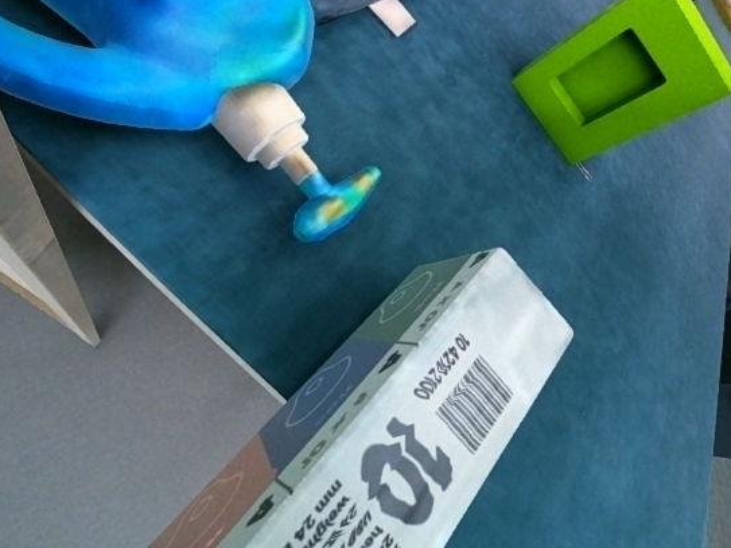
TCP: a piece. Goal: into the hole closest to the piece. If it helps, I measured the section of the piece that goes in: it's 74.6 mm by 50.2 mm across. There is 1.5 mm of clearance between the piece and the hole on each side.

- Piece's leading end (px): x=487, y=293
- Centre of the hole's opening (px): x=603, y=82
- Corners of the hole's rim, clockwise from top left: x=547, y=81, x=632, y=25, x=668, y=82, x=579, y=128
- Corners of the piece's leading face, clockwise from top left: x=420, y=264, x=507, y=242, x=577, y=332, x=473, y=329
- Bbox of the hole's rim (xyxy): [547, 25, 668, 128]
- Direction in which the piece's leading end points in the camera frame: [0.64, -0.61, 0.46]
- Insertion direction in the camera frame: [0.54, -0.60, 0.59]
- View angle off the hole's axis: 24°
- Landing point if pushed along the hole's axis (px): x=610, y=86
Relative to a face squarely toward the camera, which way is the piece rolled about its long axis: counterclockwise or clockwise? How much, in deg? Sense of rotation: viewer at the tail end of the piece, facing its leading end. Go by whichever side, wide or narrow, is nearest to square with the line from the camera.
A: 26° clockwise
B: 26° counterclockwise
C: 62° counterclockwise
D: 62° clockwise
A
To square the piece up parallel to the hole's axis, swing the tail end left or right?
Right
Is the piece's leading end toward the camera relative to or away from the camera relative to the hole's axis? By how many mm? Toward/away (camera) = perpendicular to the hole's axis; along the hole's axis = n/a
Away, 0.9 mm
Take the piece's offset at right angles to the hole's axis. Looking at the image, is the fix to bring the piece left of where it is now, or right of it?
The fix is to bring it left.
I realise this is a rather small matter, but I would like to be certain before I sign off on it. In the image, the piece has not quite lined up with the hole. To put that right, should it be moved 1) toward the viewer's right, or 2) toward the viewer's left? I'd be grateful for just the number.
2
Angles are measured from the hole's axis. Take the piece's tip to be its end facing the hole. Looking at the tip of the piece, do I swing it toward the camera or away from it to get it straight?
Away
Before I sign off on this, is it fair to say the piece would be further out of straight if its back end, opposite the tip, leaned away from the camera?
Yes
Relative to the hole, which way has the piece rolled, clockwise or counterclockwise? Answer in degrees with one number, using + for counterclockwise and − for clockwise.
+2
